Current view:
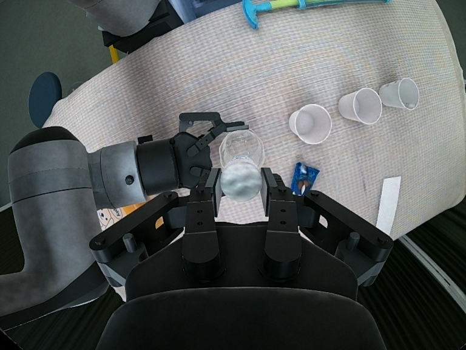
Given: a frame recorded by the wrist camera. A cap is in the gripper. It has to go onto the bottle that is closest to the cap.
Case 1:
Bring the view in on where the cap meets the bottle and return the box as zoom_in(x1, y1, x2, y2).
zoom_in(190, 110, 290, 210)
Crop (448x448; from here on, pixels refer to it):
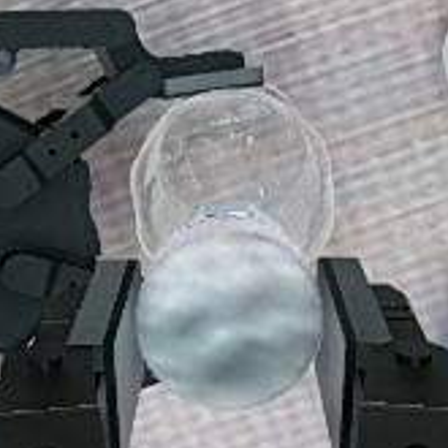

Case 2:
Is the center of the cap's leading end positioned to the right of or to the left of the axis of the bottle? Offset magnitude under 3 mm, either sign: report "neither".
neither

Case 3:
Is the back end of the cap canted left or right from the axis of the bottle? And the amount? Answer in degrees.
1 degree right

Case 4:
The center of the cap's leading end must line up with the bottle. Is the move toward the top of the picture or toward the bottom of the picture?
down

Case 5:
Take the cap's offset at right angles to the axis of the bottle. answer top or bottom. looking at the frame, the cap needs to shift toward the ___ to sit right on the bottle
bottom

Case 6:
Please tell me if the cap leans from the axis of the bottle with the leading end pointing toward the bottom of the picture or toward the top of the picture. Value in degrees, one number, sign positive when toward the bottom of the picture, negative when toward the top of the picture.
1
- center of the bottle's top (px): (231, 268)
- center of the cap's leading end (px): (229, 299)
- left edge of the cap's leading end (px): (143, 298)
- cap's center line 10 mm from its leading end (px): (229, 314)
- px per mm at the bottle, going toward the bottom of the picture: 4.5
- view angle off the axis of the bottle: 15 degrees
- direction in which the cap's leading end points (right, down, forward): [0.04, -0.25, 0.97]

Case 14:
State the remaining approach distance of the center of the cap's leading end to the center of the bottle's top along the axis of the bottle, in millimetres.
Hard to tell from nearly end-on: about 23 to 43 mm. A look from the side would help.
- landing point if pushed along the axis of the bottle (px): (230, 255)
